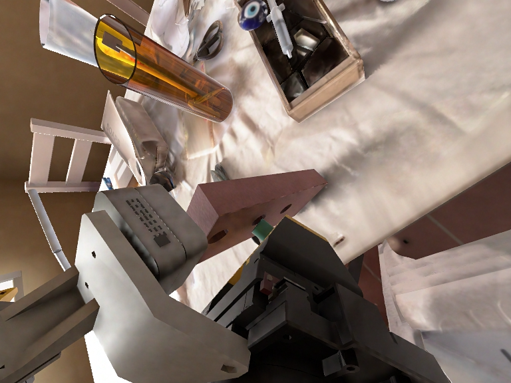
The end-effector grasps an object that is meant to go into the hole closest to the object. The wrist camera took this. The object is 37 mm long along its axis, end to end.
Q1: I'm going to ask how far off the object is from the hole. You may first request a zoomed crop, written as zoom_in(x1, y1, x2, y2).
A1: zoom_in(190, 170, 290, 270)
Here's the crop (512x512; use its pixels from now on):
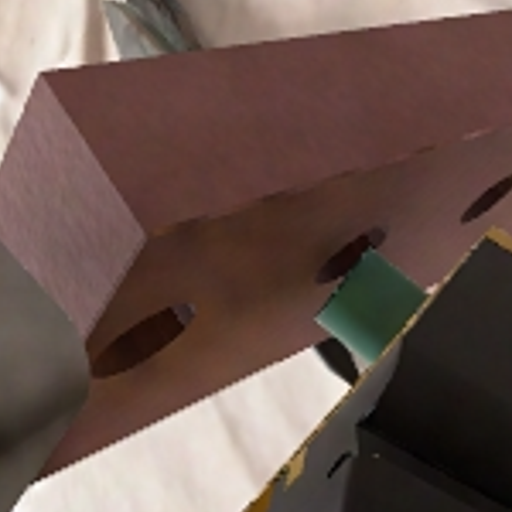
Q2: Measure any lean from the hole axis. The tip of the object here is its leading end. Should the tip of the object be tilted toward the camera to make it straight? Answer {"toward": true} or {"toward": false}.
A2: {"toward": false}
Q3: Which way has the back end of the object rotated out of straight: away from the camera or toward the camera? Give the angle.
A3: Away from the camera, 14°
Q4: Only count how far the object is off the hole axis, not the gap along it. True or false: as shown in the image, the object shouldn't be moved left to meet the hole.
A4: True
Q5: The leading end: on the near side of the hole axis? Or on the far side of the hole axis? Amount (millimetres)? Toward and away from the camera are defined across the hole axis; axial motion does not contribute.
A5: Can't tell exactly from this view: somewhere between 15 mm to the near side and 4 mm to the near side. I'd look again from closer, or from another side.
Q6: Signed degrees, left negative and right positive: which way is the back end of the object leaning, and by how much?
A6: +14°
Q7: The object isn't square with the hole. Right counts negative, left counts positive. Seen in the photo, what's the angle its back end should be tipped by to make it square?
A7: 14°
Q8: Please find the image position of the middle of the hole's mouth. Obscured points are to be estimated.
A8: (353, 255)
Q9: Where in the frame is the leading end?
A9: (341, 281)
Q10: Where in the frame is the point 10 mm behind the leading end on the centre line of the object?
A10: (389, 320)
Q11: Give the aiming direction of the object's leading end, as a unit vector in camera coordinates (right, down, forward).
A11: [-0.78, -0.61, 0.11]
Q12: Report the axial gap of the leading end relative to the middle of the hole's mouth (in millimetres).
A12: 6 mm
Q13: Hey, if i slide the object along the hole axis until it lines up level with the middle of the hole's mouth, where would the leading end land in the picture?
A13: (322, 255)
